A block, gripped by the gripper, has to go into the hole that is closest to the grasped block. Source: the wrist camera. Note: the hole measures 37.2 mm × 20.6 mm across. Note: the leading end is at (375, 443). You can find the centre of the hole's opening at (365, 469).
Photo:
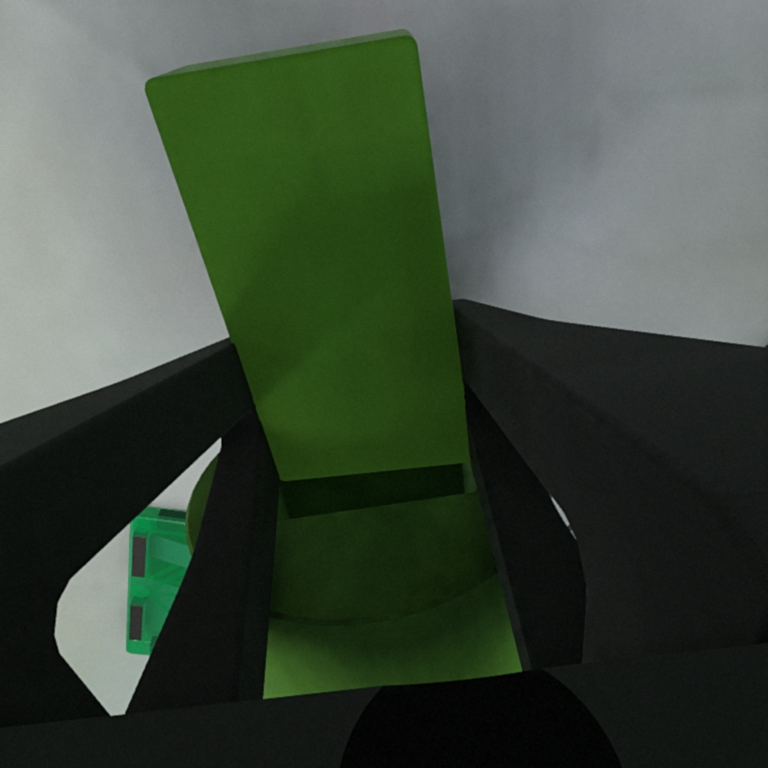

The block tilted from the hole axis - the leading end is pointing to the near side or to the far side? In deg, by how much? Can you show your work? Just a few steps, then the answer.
If it were straight, the block would be seen about 55° from end-on
It's seen about 51° from end-on
Its rear end leans 55 - 51 = 4° to the near side, so its leading end points to the far side
=> Far side, 4°

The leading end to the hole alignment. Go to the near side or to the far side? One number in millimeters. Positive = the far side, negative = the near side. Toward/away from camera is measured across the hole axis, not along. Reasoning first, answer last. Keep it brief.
Leading end at (375, 443), hole at (365, 469)
Gap along the axis ≈ 8.6 mm
Pushed straight in, it lands at (382, 483)
Its miss has a component of 17.3 px to the near side
Scale that way ≈ 3.54 px/mm
Offset = 17.3 / 3.54 = 4.9 mm
=> 4.9

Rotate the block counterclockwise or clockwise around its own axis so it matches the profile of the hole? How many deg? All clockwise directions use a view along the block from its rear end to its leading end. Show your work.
Across its leading end, its midline runs from (284, 453) to (468, 434)
Matched to the hole, that would run from (284, 456) to (467, 430)
So it's rolled about 3° clockwise
=> Counterclockwise, 3°

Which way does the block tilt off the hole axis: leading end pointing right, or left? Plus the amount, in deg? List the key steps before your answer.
Leading end at (375, 443)
50 mm back along its center line: (318, 123)
If it were straight, that would be at (317, 120)
The difference has a component of 0.1 px right
At about 8.17 px/mm, that's 0.1 / 8.17 = 0.0 mm
Its rear end leans asin(0.0 / 50) = 0° that way
=> 0°

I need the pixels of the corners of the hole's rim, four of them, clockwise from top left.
(270, 450), (457, 422), (478, 491), (256, 523)

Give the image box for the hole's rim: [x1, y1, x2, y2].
[256, 422, 478, 523]

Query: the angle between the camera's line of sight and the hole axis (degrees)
52°
